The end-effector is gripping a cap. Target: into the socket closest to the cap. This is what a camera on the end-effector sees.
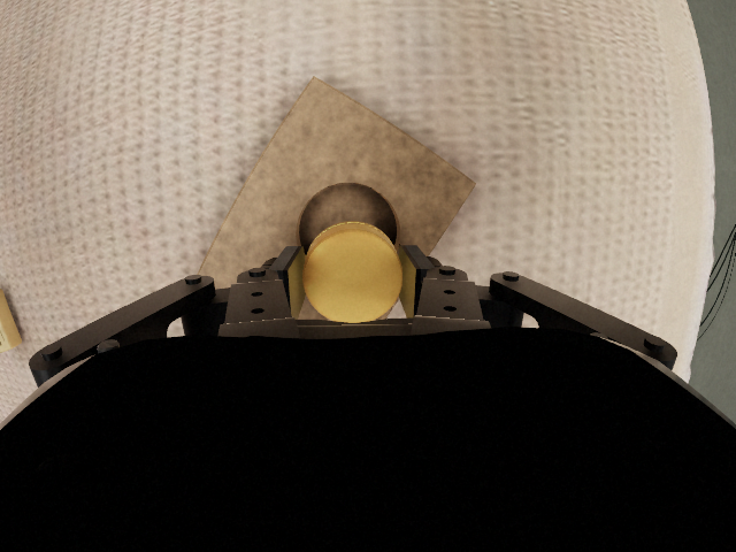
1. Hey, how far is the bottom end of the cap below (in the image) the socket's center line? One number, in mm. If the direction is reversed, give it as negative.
+13.1
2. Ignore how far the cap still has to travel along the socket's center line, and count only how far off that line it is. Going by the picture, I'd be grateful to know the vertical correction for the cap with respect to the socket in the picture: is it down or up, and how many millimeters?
Up, 13.1 mm
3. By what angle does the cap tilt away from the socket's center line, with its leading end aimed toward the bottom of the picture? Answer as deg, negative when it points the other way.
-4
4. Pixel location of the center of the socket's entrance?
(348, 235)
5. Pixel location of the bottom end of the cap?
(351, 266)
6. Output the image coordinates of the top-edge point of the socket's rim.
(347, 182)
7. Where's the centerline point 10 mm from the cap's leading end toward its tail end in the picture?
(352, 273)
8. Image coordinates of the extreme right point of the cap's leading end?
(397, 265)
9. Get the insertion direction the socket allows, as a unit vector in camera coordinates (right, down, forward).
[-0.07, -0.24, 0.97]
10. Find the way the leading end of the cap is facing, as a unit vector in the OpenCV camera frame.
[-0.07, -0.32, 0.95]
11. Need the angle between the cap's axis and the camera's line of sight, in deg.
17 degrees
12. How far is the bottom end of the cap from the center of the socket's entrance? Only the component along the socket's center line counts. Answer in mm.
Unclear from nearly end-on: roughly 0 to 10 mm. A side view would help.
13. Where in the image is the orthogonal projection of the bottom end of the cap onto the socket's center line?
(348, 236)
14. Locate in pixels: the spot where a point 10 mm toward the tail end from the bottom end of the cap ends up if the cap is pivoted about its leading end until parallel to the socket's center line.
(352, 272)
